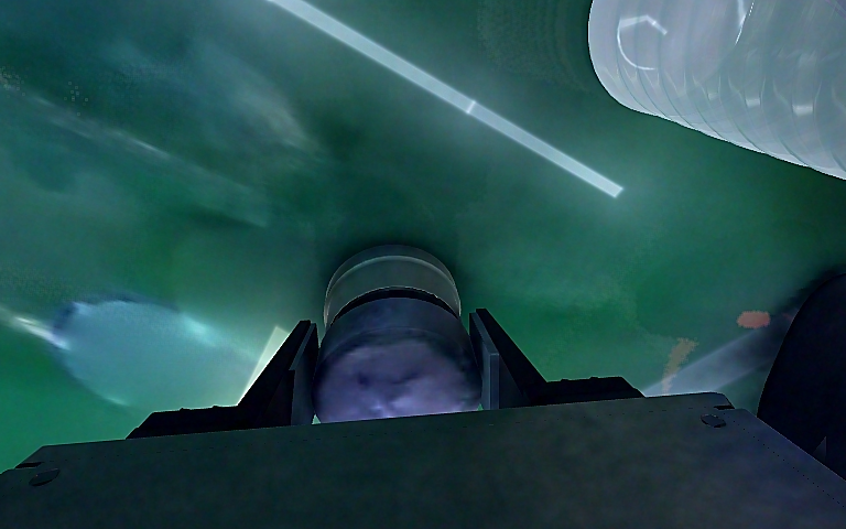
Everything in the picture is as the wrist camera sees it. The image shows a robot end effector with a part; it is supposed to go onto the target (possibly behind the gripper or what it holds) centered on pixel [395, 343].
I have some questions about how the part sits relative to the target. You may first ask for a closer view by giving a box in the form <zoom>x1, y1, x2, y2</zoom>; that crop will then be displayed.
<zoom>260, 280, 500, 520</zoom>
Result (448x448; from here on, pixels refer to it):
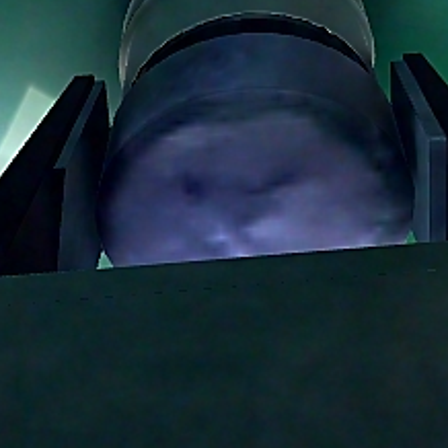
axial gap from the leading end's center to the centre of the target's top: 8 mm
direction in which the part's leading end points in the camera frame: [-0.08, -0.49, 0.87]

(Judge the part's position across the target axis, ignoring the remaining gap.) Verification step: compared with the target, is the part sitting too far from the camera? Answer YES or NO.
YES

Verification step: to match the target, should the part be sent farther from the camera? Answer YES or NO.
NO
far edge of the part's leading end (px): (263, 252)

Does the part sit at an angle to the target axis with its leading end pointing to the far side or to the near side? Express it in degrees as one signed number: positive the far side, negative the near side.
1.0
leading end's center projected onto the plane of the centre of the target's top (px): (253, 126)
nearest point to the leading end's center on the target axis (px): (255, 143)
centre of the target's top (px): (252, 117)
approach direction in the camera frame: [-0.11, -0.50, 0.86]
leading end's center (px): (255, 152)
